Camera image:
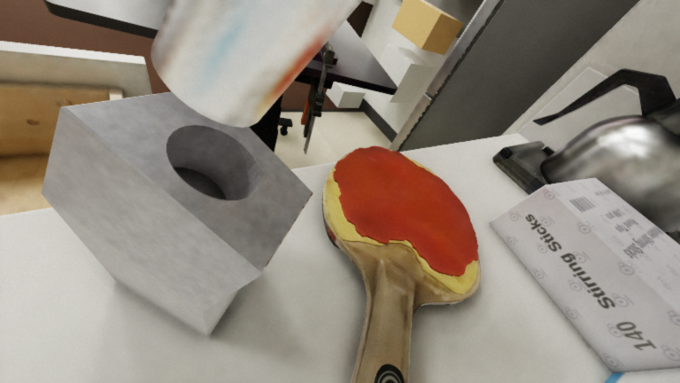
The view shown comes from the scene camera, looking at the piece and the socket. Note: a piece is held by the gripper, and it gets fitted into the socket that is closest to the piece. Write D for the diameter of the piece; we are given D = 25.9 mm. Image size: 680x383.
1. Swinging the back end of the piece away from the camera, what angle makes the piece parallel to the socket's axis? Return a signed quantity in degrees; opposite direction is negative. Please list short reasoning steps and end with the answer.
If it were straight, the piece would be seen about 59° from end-on
It's seen about 59° from end-on
Its back end leans 59 - 59 = 0°
=> 0

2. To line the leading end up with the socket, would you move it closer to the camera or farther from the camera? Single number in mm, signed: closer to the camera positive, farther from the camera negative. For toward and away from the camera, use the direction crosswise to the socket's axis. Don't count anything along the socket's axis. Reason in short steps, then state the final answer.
Leading end at x=212, y=88, socket at x=219, y=161
Gap along the axis ≈ 19.5 mm
Pushed straight in, it lands at x=181, y=137
Its miss has a component of 1.1 px farther from the camera
Scale that way ≈ 2.28 px/mm
Offset = 1.1 / 2.28 = 0.5 mm
=> 0.5
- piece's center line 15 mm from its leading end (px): x=243, y=40
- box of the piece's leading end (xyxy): [148, 44, 257, 130]
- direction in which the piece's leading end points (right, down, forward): [-0.72, 0.51, 0.46]
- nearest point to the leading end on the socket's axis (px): x=253, y=120
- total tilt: 1°
